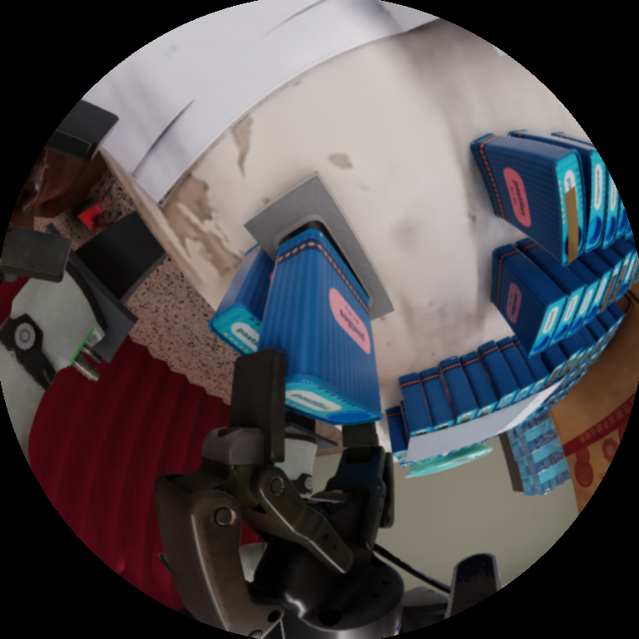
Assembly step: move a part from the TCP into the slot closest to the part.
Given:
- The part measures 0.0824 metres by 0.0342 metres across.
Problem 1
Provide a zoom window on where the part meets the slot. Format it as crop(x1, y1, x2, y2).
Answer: crop(210, 190, 510, 490)
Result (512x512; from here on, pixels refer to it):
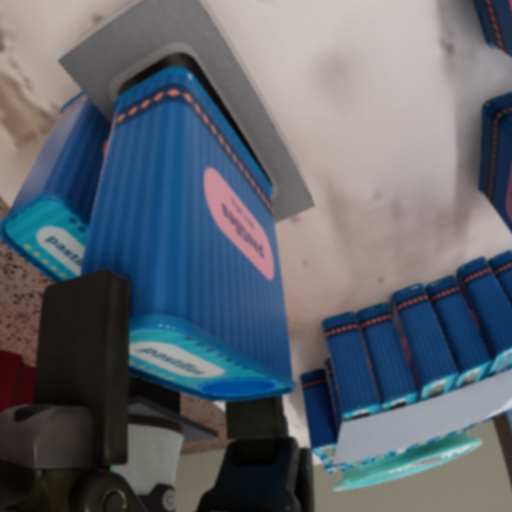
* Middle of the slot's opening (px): x=201, y=144

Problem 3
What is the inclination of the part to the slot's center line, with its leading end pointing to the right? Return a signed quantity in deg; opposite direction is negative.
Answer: 2

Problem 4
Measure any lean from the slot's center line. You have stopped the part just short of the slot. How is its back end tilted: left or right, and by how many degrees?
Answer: Left, 2°

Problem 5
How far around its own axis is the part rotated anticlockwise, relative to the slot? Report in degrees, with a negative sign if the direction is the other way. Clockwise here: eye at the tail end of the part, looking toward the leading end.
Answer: 1
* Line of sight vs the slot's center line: 32°
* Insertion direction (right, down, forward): [0.00, -0.68, 0.73]
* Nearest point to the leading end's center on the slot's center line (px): x=202, y=153
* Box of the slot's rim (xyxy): [117, 53, 271, 216]

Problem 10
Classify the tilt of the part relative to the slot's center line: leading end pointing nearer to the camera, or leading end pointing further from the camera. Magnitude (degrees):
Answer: Nearer, 10°
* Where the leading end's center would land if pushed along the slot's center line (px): x=200, y=142
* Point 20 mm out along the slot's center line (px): x=203, y=171
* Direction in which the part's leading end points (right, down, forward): [0.02, -0.80, 0.60]
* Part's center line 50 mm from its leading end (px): x=202, y=252
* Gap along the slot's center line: 7.2 mm
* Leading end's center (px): x=201, y=150

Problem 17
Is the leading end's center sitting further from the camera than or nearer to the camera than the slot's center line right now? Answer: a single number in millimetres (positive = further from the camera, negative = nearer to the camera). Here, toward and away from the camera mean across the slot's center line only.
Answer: -1.5

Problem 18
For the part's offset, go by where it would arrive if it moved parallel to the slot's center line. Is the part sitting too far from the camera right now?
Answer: No
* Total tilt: 10°
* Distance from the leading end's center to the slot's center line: 1.5 mm
